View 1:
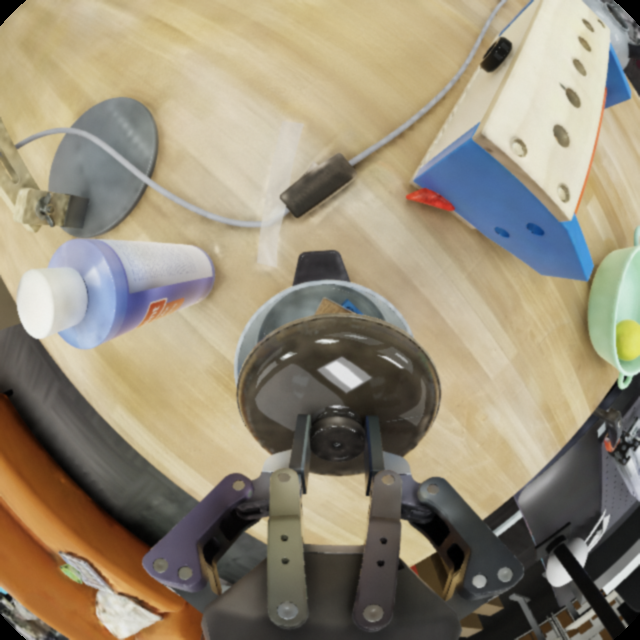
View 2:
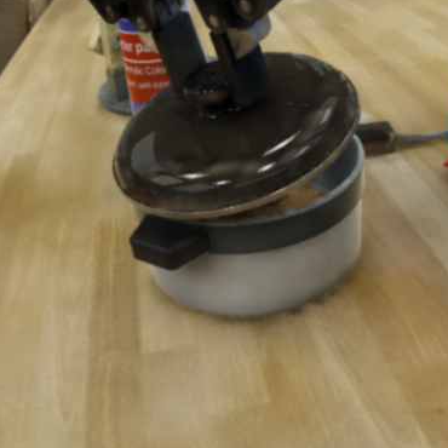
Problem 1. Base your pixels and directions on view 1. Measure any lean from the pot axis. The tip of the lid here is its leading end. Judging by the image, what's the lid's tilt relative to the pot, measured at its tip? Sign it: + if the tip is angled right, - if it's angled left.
6°

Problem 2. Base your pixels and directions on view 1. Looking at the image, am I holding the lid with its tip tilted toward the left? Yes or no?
No

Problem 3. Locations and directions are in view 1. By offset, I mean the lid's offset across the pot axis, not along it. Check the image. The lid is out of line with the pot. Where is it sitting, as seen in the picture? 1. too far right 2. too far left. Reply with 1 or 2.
1

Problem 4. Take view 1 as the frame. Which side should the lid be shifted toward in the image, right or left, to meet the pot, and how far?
Left, 4.6 mm

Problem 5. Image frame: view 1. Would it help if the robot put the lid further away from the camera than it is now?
No

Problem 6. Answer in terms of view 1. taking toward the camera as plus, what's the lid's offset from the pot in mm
-13.2 mm

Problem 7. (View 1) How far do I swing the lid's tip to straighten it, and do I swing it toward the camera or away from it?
12°, away from the camera

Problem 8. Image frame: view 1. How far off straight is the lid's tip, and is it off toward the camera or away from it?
12°, toward the camera
